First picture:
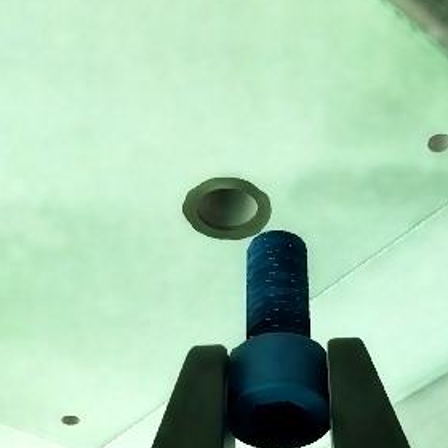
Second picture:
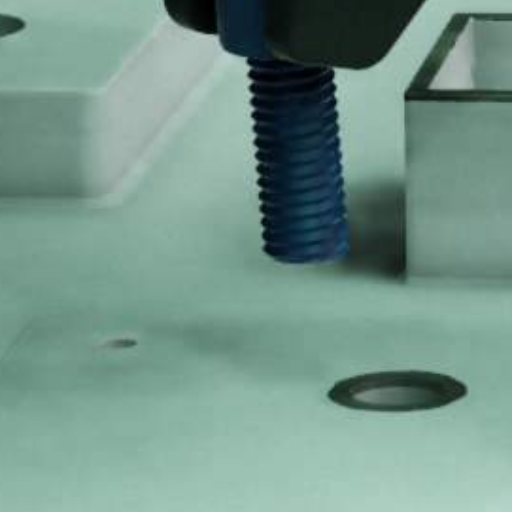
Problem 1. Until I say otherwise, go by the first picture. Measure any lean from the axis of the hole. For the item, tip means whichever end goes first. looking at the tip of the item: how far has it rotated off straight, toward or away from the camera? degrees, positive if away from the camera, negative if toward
+5°

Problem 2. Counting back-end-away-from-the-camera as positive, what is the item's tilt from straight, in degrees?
-5 degrees

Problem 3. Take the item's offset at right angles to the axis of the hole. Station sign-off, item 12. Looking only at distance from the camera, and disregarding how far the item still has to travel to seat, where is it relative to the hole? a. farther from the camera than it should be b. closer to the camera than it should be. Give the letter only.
b

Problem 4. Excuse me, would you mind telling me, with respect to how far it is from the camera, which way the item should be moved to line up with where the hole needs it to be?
Farther from the camera

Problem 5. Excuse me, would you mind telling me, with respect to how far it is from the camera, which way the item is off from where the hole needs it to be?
Too near the camera

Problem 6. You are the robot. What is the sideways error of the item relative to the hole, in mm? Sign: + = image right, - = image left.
+6.7 mm
